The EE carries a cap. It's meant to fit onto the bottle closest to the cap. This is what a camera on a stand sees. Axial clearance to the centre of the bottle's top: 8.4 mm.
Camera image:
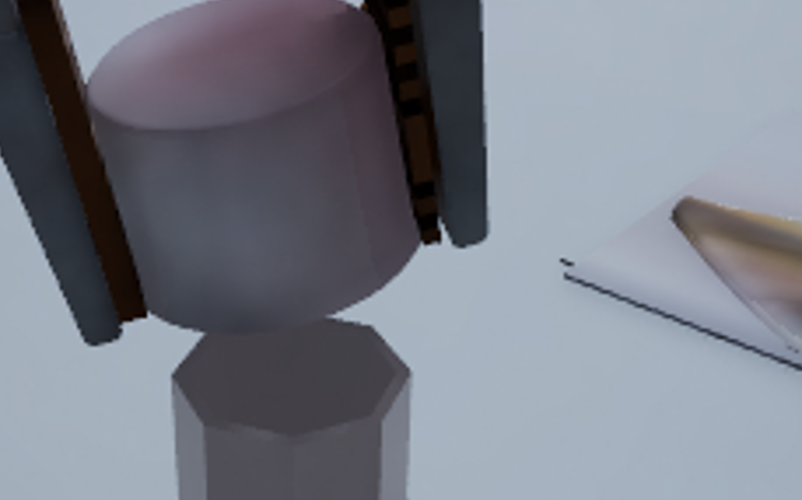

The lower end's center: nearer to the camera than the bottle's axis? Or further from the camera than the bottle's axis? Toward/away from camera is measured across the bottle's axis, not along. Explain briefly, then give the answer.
Lower end at [274, 244], bottle at [292, 373]
Gap along the axis ≈ 8.4 mm
Pushed straight on, it lands at [275, 311]
Its miss has a component of 62.5 px further from the camera
Scale that way ≈ 5.25 px/mm
Offset = 62.5 / 5.25 = 11.9 mm
=> Further
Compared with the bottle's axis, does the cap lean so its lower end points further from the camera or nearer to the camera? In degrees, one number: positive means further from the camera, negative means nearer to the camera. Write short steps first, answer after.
If it were straight, the cap would be seen about 60° from end-on
It's seen about 58° from end-on
Its tail end leans 60 - 58 = 2° nearer to the camera, so its lower end points further from the camera
=> 2
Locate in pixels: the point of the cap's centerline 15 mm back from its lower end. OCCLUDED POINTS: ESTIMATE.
[245, 119]
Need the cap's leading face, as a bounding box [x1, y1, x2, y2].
[128, 166, 423, 333]
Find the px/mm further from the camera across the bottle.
5.6
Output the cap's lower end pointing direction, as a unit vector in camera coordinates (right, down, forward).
[0.19, 0.79, 0.58]
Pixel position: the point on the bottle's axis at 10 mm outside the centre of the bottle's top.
[291, 290]
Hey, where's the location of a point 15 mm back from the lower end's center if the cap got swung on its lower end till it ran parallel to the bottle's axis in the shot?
[272, 114]
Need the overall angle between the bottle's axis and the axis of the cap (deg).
11
